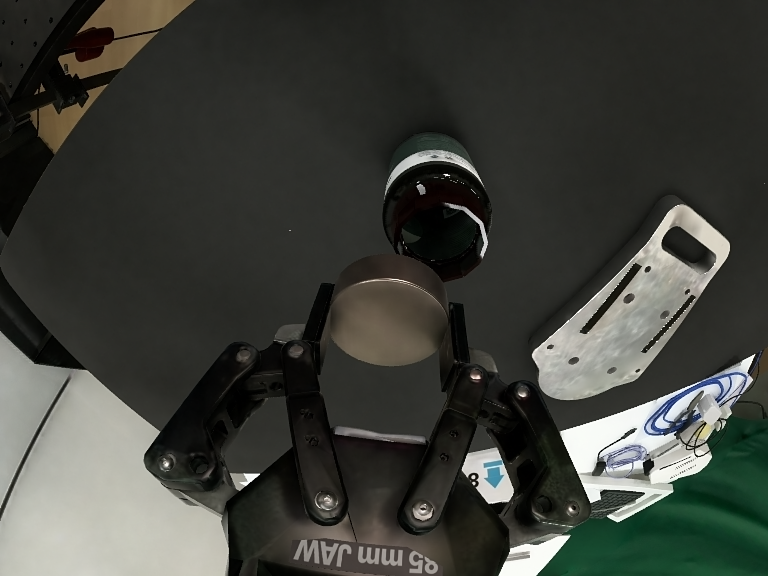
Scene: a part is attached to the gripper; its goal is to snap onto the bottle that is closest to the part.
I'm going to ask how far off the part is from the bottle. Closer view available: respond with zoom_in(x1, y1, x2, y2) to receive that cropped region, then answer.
zoom_in(240, 140, 520, 420)
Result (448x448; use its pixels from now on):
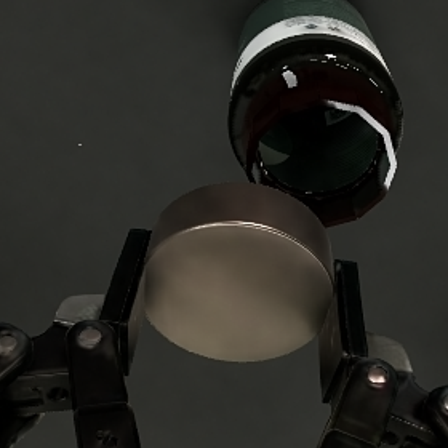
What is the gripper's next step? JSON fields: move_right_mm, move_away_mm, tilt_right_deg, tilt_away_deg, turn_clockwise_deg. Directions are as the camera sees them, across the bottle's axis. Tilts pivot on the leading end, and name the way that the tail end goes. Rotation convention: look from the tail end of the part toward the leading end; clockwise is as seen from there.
{"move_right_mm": 25.6, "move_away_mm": -14.1, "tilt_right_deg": 1, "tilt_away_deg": -1, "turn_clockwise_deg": 0}
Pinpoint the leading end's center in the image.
(239, 257)
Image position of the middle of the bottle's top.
(321, 168)
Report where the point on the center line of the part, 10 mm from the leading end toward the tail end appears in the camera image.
(237, 281)
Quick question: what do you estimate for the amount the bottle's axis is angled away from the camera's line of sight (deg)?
32
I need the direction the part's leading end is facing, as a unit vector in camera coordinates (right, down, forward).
[0.07, -0.64, 0.77]
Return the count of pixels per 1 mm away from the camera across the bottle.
2.7
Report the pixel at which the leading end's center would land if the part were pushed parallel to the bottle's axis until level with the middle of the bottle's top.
(243, 205)
